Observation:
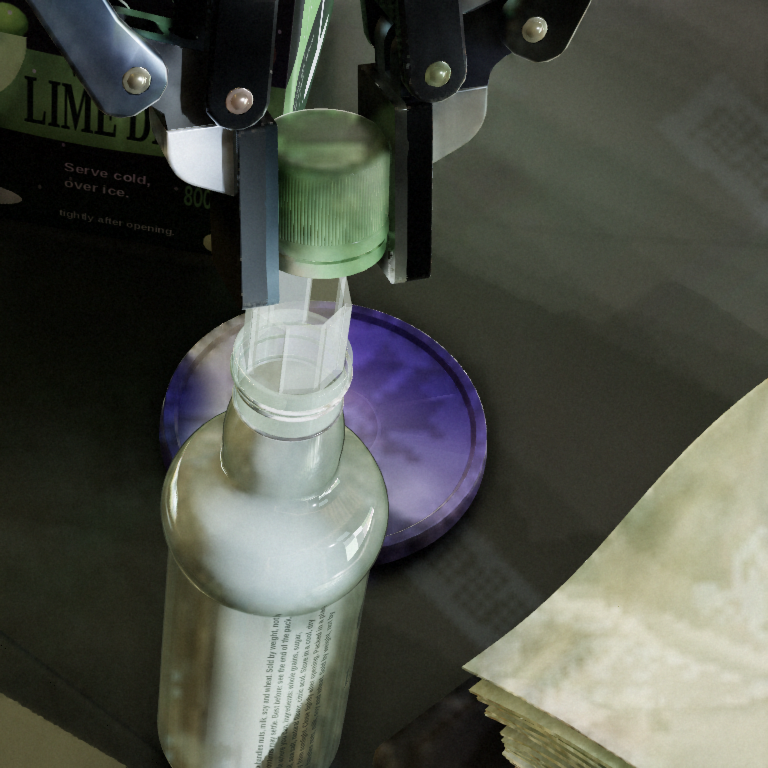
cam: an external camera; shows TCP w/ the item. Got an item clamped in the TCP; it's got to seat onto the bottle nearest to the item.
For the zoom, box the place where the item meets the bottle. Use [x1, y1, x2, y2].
[180, 100, 460, 380]
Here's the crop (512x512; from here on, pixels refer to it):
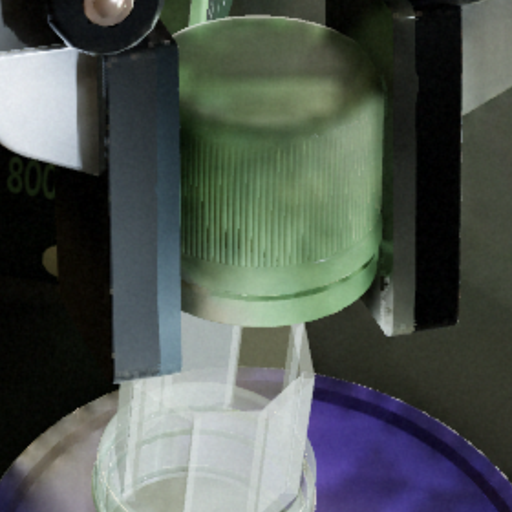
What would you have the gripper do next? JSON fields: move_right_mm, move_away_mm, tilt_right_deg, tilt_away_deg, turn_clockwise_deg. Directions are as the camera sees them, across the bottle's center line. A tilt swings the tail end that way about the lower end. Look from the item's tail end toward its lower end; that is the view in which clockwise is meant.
{"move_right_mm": -2.8, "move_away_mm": -1.6, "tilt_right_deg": 5, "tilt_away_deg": -14, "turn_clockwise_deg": 0}
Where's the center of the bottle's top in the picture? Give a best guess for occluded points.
(219, 353)
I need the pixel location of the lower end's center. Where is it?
(257, 262)
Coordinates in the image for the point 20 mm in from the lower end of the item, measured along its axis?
(260, 95)
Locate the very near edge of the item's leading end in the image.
(247, 328)
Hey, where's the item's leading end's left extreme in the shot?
(137, 256)
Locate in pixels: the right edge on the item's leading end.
(377, 267)
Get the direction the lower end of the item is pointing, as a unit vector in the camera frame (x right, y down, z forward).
[-0.03, 0.81, 0.58]
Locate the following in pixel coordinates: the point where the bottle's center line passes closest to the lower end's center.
(229, 269)
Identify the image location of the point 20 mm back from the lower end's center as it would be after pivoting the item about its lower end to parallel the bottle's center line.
(274, 126)
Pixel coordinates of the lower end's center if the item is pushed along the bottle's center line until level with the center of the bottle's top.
(247, 345)
